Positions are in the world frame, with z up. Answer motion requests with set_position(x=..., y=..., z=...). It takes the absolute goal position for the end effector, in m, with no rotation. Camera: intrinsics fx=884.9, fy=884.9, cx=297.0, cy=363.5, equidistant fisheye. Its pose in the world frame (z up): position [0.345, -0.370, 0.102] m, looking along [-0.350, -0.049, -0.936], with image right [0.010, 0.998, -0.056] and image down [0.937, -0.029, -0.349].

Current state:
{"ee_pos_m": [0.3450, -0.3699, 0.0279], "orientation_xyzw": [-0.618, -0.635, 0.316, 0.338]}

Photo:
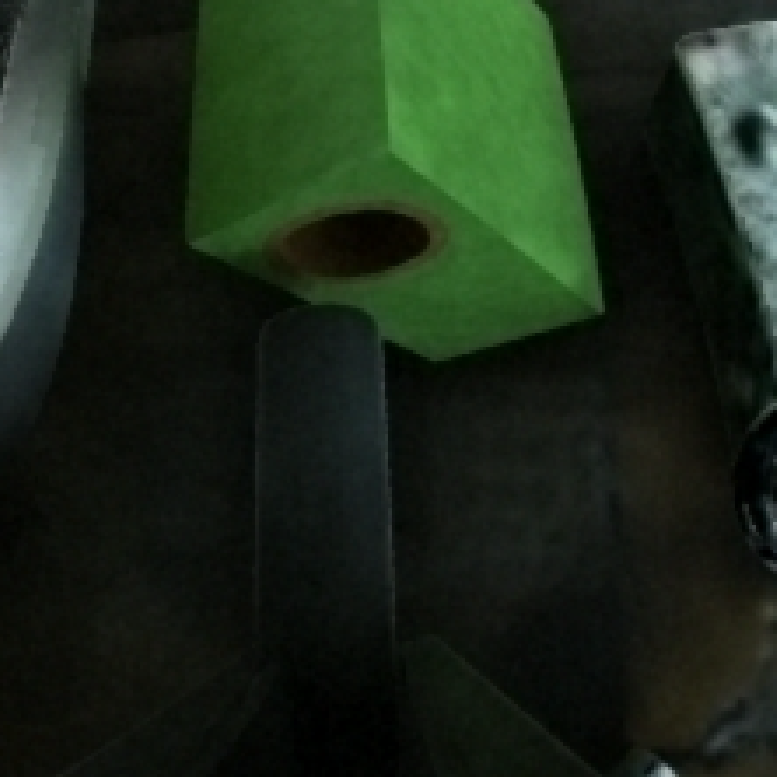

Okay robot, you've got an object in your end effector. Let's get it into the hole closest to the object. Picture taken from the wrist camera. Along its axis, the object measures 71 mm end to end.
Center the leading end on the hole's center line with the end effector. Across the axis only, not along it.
set_position(x=0.3450, y=-0.3664, z=0.0309)
